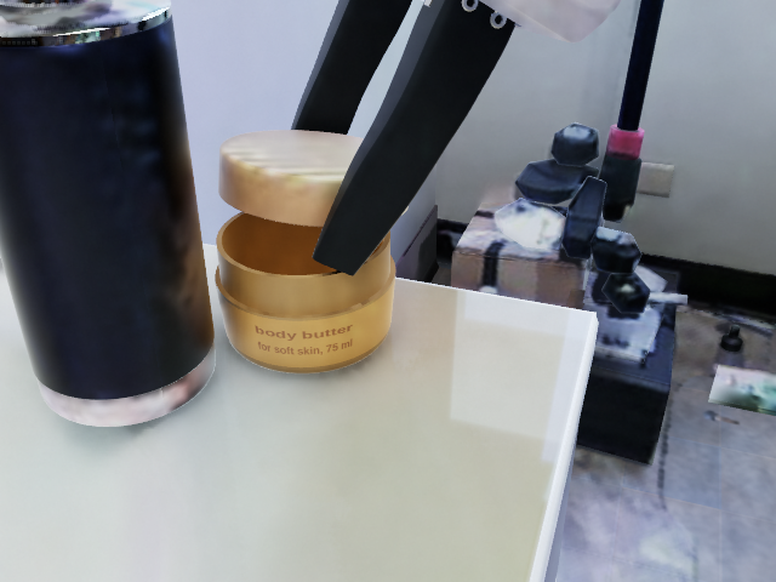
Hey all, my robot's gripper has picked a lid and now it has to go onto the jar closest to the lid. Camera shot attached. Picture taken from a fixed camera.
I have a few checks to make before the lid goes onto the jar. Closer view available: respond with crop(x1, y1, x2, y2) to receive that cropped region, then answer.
crop(150, 40, 460, 350)
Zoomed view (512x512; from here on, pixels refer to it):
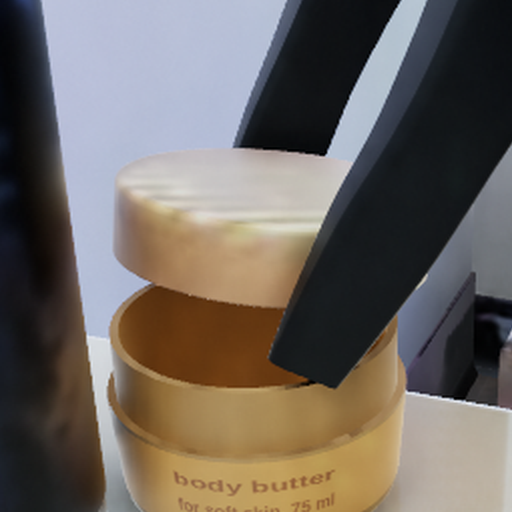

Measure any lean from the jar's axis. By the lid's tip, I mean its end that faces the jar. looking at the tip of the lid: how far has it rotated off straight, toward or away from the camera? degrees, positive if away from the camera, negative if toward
-8°

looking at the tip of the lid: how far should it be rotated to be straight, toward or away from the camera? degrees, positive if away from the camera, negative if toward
+8°

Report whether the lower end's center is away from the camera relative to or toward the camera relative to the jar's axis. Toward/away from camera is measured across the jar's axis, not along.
away

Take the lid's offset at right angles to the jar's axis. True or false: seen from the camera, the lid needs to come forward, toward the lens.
True

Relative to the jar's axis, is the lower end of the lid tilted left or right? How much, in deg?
left, 7 degrees

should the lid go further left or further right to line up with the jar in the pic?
further left

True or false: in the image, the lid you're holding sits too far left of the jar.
False
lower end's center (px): (271, 257)
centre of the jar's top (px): (254, 320)
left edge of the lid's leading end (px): (112, 246)
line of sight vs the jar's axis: 63 degrees
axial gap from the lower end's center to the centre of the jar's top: 10.5 mm
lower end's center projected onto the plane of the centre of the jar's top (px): (273, 298)
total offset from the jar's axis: 11.7 mm
